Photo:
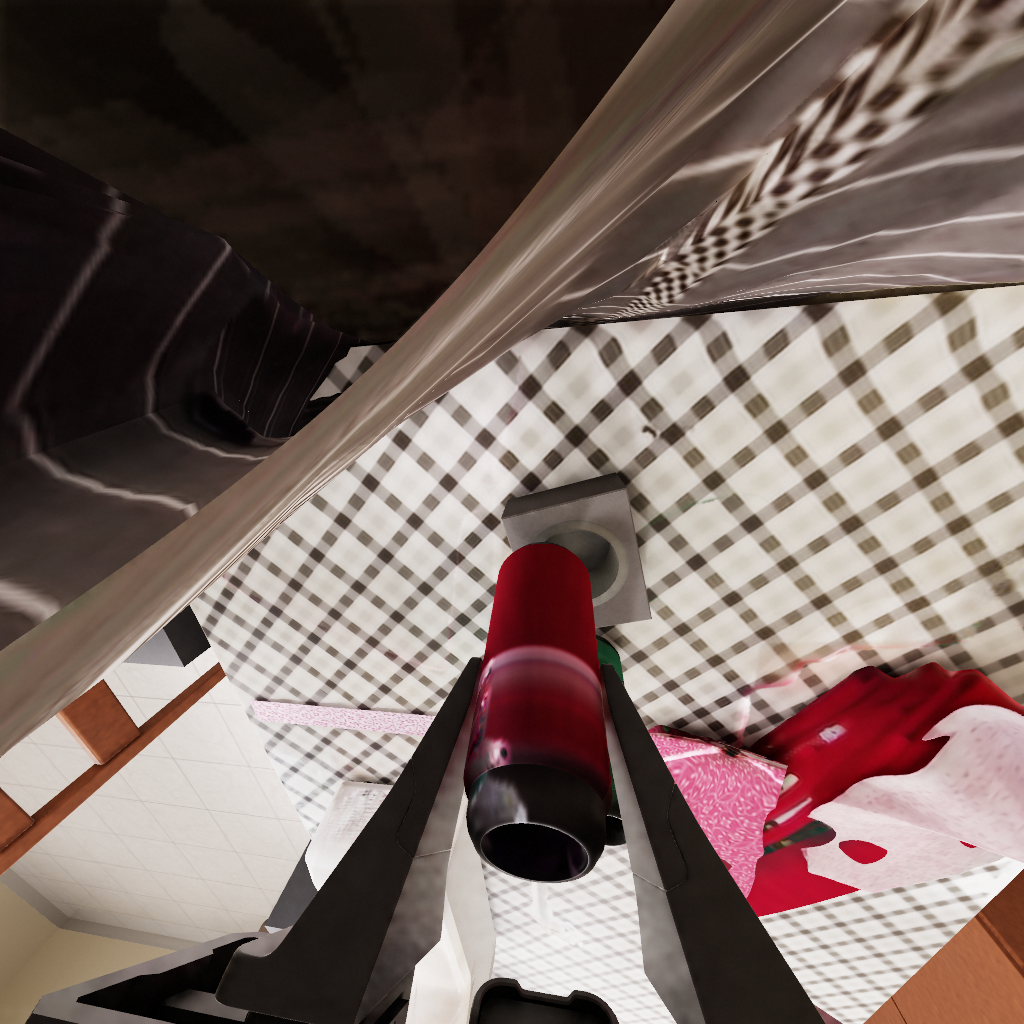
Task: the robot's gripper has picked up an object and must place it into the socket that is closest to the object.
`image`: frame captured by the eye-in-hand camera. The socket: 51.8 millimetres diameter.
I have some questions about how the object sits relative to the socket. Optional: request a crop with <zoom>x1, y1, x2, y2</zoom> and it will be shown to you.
<zoom>280, 400, 750, 870</zoom>
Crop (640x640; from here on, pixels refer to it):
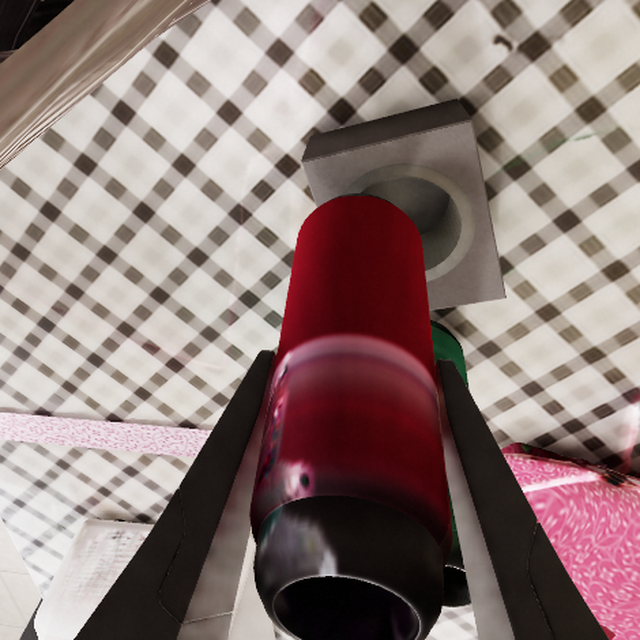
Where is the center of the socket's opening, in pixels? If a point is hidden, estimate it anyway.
[402, 227]
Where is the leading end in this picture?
[358, 240]
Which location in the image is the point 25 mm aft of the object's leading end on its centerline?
[357, 278]
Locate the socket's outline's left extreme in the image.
[346, 229]
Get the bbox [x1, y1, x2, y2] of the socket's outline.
[346, 176, 461, 274]
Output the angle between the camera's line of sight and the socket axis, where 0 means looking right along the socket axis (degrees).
31
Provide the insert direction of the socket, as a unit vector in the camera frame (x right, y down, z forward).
[0.12, -0.36, 0.92]
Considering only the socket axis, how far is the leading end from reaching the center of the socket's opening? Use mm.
19.7 mm
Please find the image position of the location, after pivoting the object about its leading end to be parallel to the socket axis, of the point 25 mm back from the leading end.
[357, 278]
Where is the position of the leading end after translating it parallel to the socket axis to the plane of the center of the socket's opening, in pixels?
[359, 216]
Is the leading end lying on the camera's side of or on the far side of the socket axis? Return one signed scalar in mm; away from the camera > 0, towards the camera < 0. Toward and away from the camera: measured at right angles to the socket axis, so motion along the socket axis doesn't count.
-6.5
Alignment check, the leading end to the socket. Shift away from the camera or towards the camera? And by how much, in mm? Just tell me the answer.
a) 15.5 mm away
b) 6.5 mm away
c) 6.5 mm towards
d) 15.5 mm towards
b
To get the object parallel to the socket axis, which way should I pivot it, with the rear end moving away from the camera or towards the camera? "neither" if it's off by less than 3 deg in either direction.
neither
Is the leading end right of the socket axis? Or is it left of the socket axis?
left
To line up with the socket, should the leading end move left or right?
right
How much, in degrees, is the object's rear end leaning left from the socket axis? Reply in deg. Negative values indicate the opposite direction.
0
